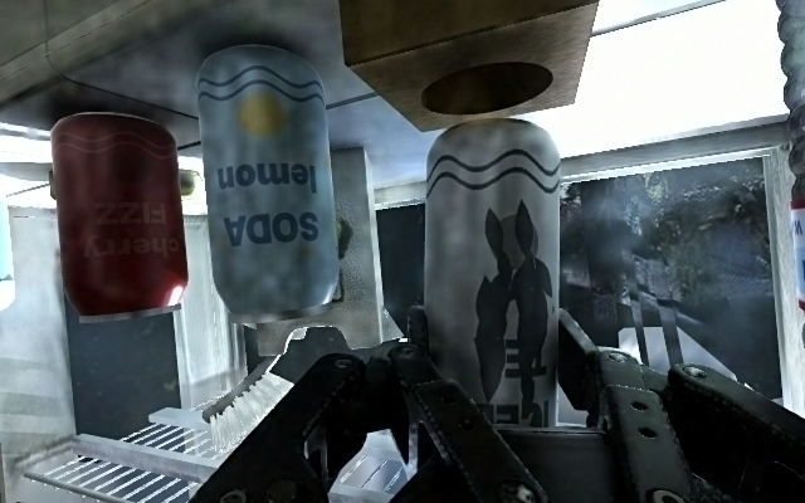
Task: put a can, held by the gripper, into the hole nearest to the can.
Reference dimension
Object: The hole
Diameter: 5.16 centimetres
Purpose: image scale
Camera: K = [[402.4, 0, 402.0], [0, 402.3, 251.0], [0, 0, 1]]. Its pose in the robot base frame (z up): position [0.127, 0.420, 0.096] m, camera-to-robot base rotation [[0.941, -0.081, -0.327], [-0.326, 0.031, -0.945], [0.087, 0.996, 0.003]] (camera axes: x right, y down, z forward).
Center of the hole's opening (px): [484, 92]
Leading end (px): [491, 134]
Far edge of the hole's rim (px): [486, 112]
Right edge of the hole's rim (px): [552, 80]
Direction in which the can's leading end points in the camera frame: [0.02, -1.00, 0.03]
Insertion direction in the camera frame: [-0.09, -1.00, 0.00]
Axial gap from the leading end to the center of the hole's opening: 17.4 mm
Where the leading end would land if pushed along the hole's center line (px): [487, 90]
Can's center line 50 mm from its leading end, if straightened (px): [502, 260]

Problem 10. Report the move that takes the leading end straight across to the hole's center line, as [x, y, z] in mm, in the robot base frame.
[-1.5, -1.1, 0.0]

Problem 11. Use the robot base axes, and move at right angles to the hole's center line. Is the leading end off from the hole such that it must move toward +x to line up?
No

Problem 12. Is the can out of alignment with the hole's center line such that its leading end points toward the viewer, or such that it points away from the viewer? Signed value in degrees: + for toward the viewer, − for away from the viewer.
-3

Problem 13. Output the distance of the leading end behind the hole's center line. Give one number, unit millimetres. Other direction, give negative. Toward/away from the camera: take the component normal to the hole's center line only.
-1.2

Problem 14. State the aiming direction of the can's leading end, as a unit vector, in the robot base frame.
[0.09, -0.07, -0.99]

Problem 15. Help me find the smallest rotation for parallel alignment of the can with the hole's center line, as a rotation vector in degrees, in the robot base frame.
[4, 5, 0]
